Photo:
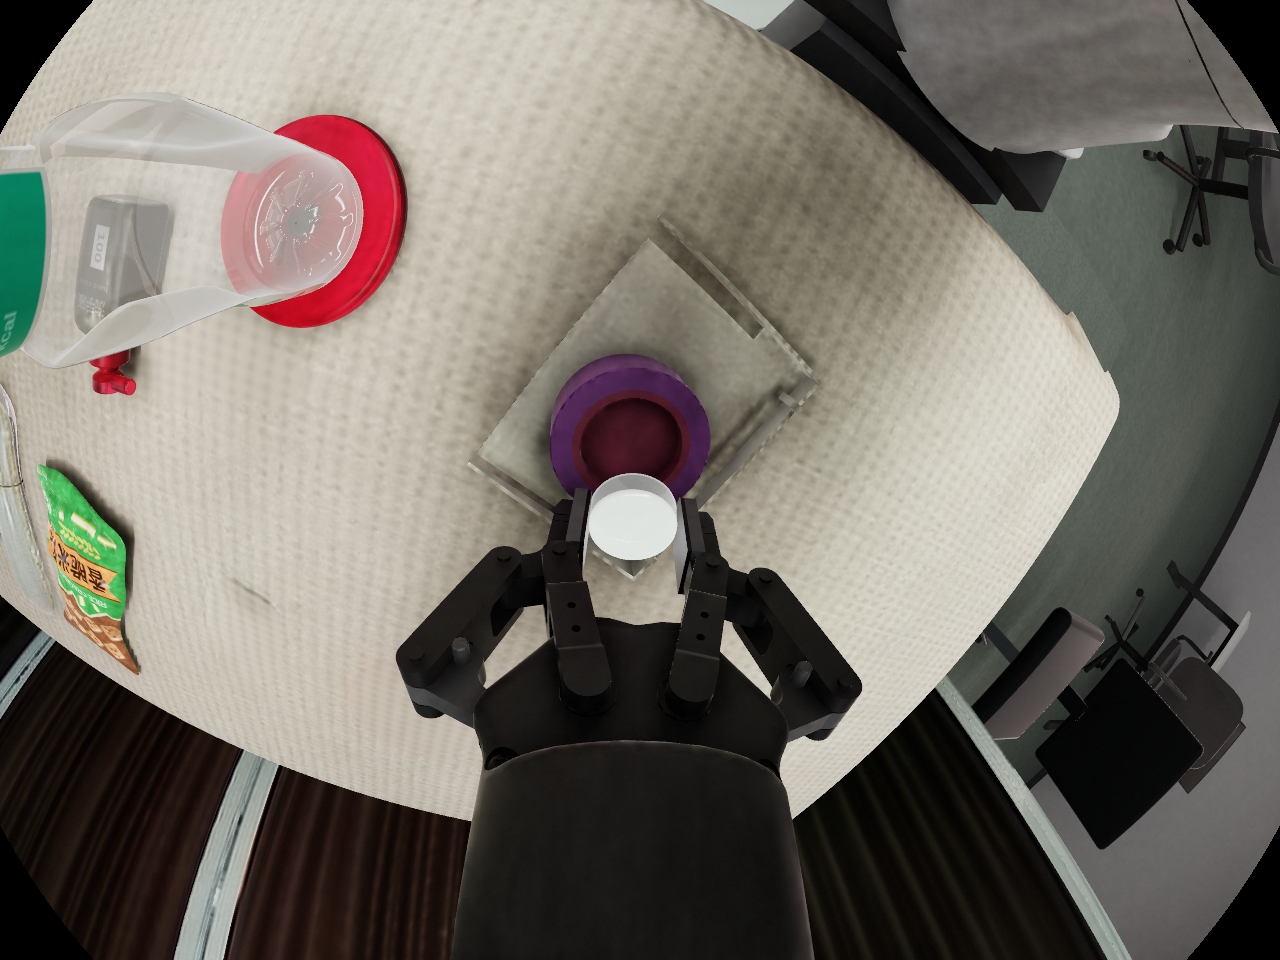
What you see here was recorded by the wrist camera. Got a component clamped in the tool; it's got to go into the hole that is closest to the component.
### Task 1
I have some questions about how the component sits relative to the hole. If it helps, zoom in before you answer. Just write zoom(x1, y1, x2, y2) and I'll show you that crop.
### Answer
zoom(510, 370, 840, 700)
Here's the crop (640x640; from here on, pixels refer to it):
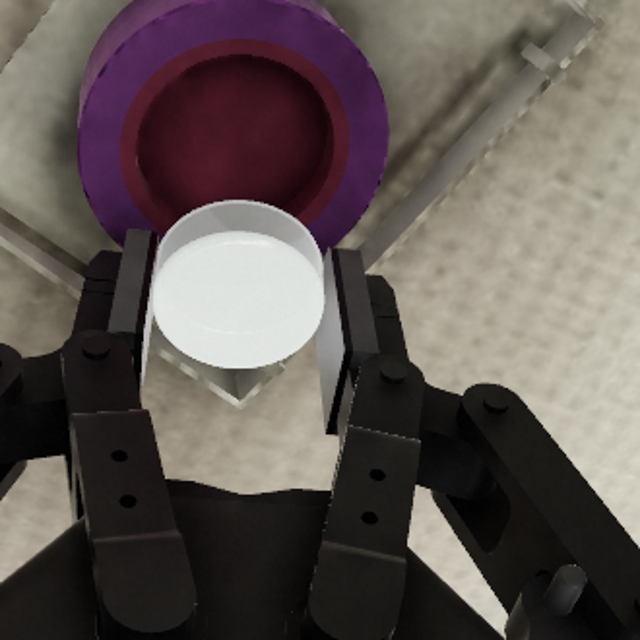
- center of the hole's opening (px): [236, 150]
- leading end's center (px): [238, 270]
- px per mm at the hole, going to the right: 4.7
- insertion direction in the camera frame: [-0.14, -0.44, 0.89]
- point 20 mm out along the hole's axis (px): [249, 190]
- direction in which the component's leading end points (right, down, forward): [0.00, -0.55, 0.84]
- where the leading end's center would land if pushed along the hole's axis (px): [236, 261]
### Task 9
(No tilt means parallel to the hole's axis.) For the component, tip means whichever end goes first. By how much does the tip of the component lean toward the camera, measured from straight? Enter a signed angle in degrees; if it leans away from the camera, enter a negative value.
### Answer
4°
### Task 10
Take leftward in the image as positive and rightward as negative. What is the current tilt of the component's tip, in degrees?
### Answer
-10°
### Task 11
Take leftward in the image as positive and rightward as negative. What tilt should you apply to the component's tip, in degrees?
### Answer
10°
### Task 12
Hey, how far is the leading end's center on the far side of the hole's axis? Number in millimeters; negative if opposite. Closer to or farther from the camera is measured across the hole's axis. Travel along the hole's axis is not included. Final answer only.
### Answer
+26
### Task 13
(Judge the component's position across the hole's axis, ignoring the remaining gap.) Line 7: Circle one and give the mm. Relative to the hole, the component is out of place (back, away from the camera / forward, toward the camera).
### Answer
Back, away from the camera, 26 mm
